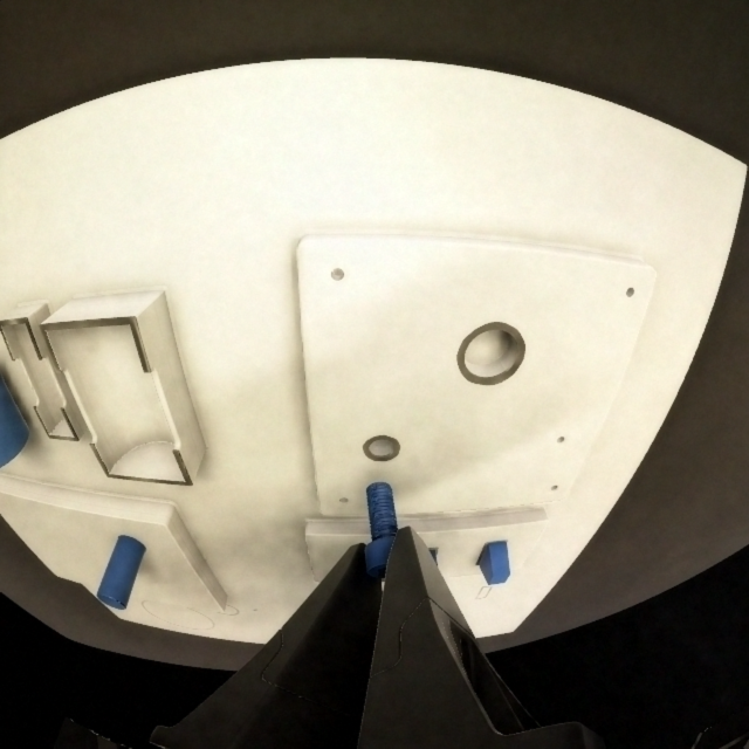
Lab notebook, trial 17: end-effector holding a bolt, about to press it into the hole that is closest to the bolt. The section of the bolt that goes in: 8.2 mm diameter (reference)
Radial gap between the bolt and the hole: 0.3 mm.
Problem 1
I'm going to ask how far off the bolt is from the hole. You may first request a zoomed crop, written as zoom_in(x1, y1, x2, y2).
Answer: zoom_in(260, 370, 460, 570)
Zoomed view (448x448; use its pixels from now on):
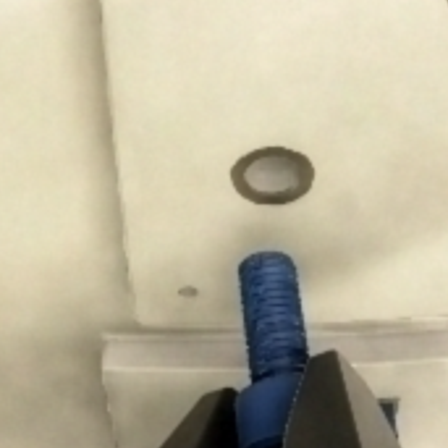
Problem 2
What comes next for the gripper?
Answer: Swing the bolt's tail end 3° left and 7° closer to the camera, pivoting on its leading end. Shift the bolt 2.0 mm right and 2.5 mm closer to the camera. Then guide it straight in.
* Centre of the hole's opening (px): (273, 176)
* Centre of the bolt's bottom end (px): (266, 266)
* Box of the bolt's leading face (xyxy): [237, 250, 295, 281]
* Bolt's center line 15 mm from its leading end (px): (278, 359)
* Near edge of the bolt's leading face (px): (265, 251)
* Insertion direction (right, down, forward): [-0.04, -0.55, 0.83]
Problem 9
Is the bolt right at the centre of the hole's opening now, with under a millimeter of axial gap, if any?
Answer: No
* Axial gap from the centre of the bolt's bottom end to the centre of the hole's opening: 15.8 mm
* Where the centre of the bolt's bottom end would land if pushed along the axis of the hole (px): (261, 188)
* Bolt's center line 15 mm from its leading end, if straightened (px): (272, 353)
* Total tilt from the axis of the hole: 8°
